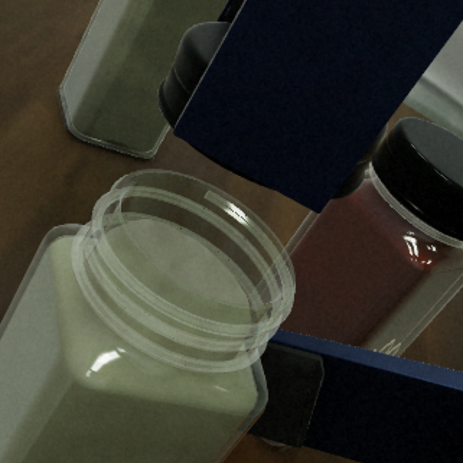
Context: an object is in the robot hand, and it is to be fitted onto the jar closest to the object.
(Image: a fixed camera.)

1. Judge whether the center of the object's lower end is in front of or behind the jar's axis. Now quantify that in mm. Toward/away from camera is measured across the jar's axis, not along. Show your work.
Bottom at [261, 135], jar at [207, 235]
Gap along the axis ≈ 10.5 mm
Pushed straight on, it lands at [233, 178]
Its miss has a component of 61.4 px away from the viewer
Scale that way ≈ 2.56 px/mm
Offset = 61.4 / 2.56 = 24.0 mm
Final answer: 24.0 mm behind
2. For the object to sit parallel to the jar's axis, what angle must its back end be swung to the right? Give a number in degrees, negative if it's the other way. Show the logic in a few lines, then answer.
Bottom at [261, 135]
10 mm back along its center line: [283, 87]
If it were straight, that would be at [289, 90]
The difference has a component of 6.5 px to the left
At about 5.58 px/mm, that's 6.5 / 5.58 = 1.2 mm
Its back end leans asin(1.2 / 10) = 7° that way, so its bottom points to the right
Final answer: 7
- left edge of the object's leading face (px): [161, 85]
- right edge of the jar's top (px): [297, 292]
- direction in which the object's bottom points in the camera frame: [-0.37, 0.76, 0.54]
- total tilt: 7°
